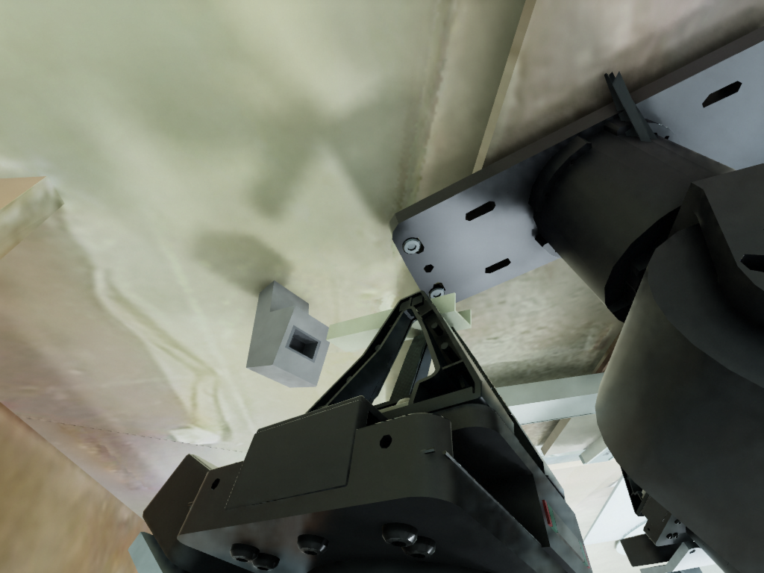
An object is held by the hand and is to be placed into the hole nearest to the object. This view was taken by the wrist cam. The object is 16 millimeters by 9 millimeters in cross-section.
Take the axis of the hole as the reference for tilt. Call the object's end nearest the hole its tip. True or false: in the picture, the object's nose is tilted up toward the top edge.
False

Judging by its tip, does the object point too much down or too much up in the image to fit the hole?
down

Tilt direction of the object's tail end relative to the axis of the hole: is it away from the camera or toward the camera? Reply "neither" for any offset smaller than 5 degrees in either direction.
neither

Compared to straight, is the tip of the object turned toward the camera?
Yes

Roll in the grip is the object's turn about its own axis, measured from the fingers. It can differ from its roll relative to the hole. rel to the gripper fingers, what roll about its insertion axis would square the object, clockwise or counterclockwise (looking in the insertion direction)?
clockwise

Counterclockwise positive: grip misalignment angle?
+13.4°

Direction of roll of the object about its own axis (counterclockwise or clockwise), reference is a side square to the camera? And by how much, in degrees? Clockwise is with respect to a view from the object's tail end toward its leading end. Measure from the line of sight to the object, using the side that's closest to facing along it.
Clockwise, 33.3 degrees

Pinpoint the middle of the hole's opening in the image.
[304, 344]

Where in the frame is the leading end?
[337, 338]

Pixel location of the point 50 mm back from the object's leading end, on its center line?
[414, 321]

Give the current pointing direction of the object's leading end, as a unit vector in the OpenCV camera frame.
[-0.79, 0.25, 0.56]

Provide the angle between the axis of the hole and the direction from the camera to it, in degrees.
37.8 degrees

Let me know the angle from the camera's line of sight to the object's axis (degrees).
46.7 degrees

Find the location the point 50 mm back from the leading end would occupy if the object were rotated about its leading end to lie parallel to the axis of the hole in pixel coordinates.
[412, 327]

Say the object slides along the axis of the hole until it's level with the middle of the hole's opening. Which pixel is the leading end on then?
[304, 343]

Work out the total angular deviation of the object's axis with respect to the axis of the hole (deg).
4.4 degrees
